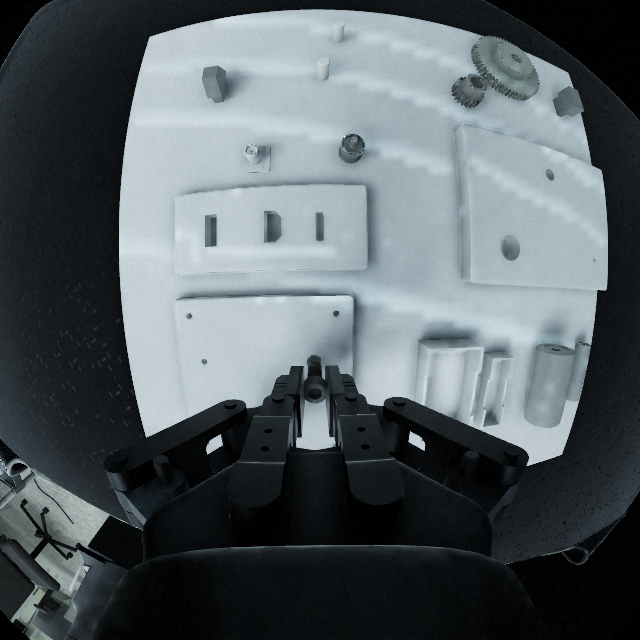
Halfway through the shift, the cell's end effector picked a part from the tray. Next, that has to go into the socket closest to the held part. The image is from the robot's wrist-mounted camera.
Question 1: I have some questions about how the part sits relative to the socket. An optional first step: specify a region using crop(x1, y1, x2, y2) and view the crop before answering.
crop(270, 320, 370, 420)
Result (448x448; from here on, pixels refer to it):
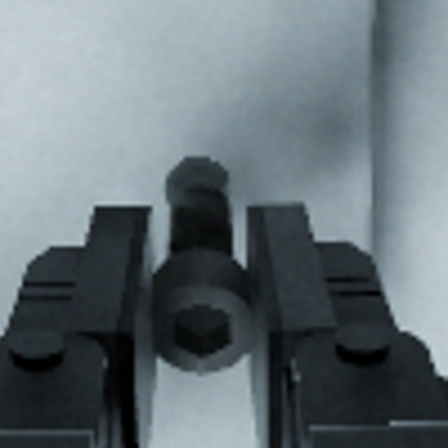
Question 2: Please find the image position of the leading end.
[200, 210]
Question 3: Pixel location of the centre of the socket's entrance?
[198, 189]
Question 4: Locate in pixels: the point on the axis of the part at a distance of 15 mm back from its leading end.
[201, 270]
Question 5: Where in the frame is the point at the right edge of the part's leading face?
[231, 210]
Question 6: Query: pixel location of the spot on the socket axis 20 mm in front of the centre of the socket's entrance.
[198, 241]
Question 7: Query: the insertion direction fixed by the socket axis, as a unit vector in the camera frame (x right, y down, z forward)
[-0.02, -0.18, 0.98]
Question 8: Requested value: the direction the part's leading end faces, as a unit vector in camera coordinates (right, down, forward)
[-0.02, -0.34, 0.94]
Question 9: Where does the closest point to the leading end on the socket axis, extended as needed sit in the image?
[198, 196]
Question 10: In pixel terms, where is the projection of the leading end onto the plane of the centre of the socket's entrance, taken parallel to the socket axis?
[200, 202]
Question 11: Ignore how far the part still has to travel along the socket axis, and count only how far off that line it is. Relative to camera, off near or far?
Far
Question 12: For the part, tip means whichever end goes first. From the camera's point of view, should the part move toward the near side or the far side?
Toward the near side.
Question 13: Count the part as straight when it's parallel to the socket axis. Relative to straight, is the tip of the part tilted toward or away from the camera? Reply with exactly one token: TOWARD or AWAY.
TOWARD
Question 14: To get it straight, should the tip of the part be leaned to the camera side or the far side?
Lean it 10° to the far side.
